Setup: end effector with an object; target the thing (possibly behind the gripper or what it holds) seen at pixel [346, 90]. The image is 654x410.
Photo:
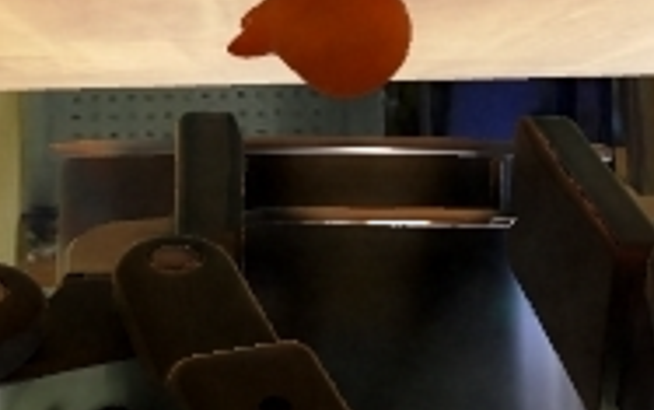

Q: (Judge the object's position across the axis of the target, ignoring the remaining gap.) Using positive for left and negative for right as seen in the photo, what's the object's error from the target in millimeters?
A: +4 mm

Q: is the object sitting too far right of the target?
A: no
